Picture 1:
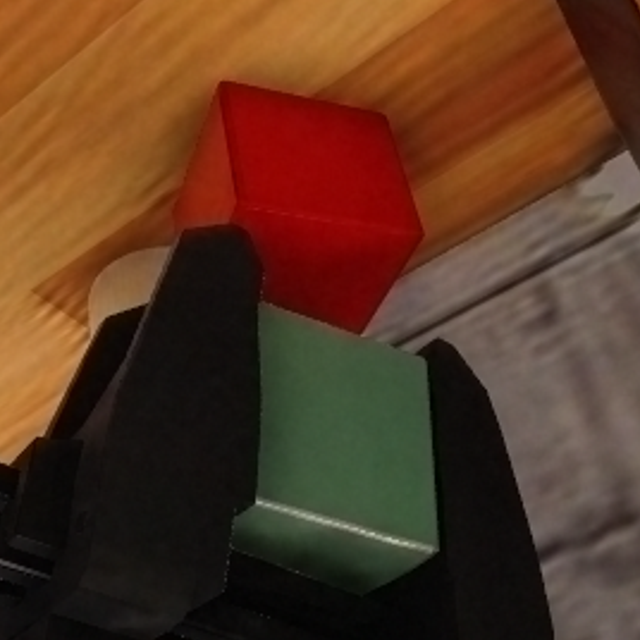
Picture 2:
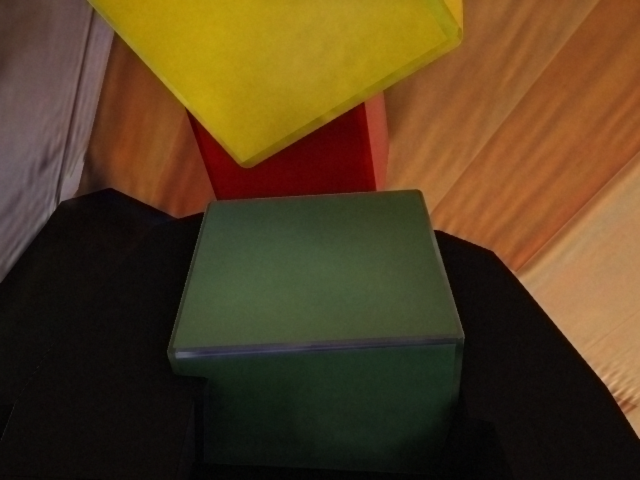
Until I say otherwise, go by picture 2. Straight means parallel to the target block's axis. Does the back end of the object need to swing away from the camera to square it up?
Yes
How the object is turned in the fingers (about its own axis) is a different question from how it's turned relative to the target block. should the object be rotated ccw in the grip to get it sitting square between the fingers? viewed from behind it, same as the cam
no
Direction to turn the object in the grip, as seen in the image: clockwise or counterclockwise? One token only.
clockwise
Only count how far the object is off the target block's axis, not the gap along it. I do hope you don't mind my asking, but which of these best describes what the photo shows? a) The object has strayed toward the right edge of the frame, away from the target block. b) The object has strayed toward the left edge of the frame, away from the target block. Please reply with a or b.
a
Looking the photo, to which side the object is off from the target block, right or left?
Right
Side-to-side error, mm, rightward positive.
9.7 mm
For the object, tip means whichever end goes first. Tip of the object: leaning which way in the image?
Left
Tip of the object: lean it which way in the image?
Right
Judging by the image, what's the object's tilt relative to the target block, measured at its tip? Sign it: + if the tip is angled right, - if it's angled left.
-7.3°
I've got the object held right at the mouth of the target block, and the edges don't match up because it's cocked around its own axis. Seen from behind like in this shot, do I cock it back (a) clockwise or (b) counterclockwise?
b
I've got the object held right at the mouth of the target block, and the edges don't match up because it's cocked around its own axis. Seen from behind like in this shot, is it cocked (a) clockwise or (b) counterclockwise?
a
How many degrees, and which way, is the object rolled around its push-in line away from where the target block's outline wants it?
5.8° clockwise.
